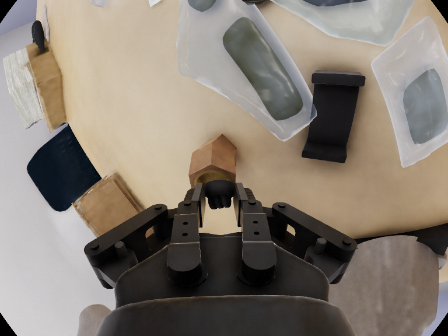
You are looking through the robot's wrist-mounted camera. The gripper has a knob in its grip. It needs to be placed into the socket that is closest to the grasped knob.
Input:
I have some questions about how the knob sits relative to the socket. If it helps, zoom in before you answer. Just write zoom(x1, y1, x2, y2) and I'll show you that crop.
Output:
zoom(170, 130, 270, 230)
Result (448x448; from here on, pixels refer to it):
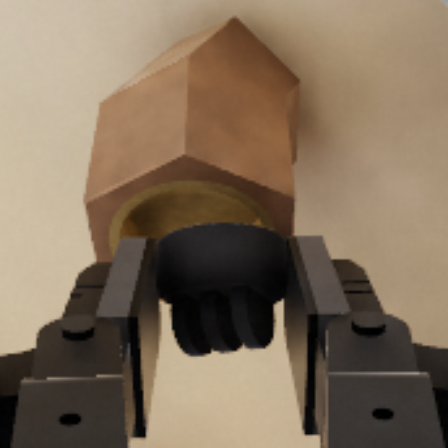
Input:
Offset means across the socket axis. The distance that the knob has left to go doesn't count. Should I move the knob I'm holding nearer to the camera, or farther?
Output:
I should move it farther.
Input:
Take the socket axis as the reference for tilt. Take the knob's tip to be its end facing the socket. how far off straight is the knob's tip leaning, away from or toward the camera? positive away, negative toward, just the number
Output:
-21°
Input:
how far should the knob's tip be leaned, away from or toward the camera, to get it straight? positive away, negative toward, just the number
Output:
+21°
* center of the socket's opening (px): (192, 242)
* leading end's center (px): (222, 248)
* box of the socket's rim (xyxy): [119, 188, 264, 289]
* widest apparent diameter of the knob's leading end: 136 px
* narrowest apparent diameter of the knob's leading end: 50 px
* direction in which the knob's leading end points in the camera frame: [-0.02, -0.89, 0.45]
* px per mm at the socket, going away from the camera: 3.3
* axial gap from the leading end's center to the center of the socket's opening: 9.0 mm
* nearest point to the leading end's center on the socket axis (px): (191, 274)
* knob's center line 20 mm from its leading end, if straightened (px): (223, 329)
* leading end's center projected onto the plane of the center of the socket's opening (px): (222, 215)
